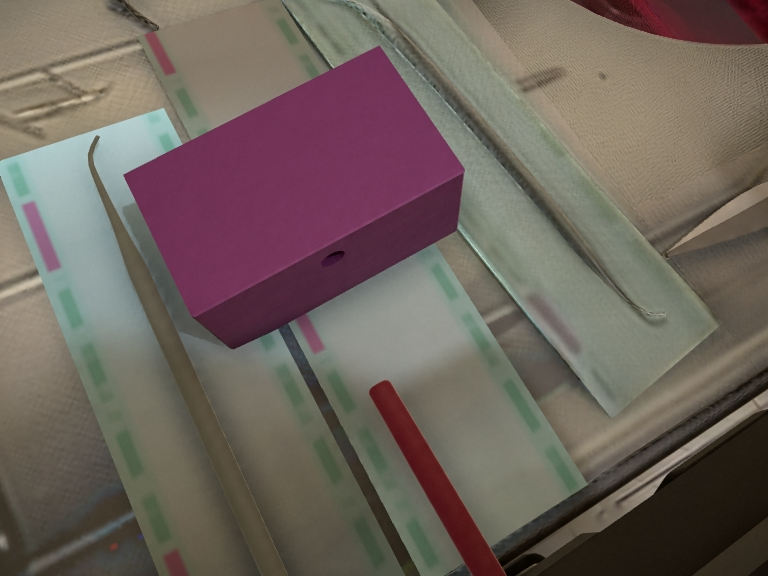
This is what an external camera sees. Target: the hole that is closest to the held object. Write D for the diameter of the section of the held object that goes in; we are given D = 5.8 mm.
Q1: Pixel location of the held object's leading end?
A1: (378, 385)
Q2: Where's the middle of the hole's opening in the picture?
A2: (332, 258)
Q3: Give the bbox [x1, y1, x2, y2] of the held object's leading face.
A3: [367, 378, 388, 391]
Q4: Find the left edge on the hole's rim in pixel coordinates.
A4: (320, 265)
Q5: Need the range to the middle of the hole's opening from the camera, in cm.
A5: 15.7 cm
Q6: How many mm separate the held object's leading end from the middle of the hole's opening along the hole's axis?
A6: 31.8 mm
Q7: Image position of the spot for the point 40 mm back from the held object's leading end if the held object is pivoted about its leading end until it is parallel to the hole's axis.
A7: (475, 557)
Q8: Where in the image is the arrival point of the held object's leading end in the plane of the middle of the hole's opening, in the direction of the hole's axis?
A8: (311, 267)
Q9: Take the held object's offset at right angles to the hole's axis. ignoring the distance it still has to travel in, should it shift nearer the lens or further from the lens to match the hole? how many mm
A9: further from the lens, 1.8 mm
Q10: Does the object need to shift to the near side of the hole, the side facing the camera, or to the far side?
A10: far
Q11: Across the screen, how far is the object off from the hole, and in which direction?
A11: 5.3 mm to the left
